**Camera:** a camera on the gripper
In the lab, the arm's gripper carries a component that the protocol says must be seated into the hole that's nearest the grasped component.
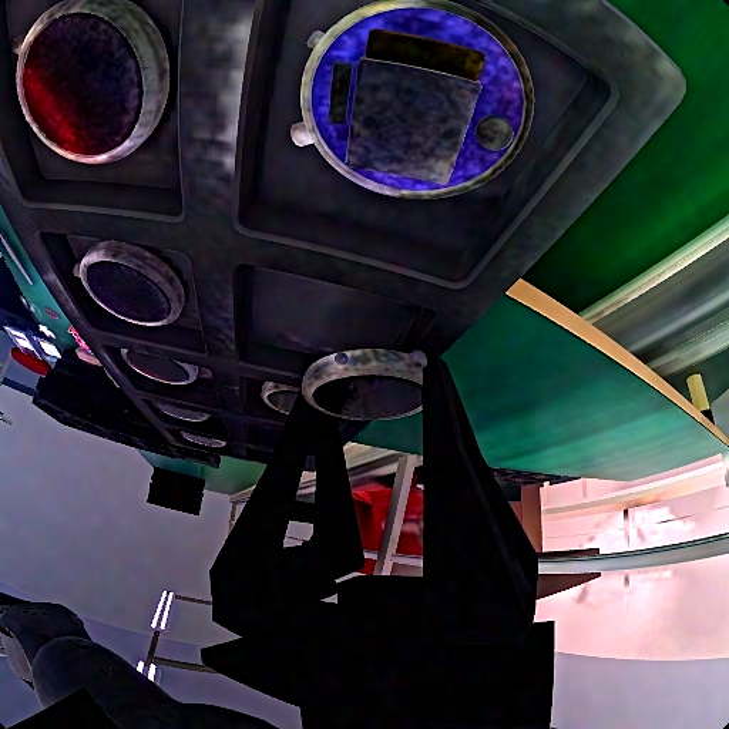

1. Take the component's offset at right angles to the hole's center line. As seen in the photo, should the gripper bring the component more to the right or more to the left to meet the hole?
It should bring it more to the left.
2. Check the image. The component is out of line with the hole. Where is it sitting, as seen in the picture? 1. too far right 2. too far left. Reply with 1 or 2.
1
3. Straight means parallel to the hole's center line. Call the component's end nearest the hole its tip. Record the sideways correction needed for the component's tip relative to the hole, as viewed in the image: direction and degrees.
Right, 5°
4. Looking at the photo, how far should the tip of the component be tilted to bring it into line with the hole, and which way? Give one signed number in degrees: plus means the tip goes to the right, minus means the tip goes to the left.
5°
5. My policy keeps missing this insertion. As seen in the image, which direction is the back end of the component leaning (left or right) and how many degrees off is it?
Right, 5 degrees
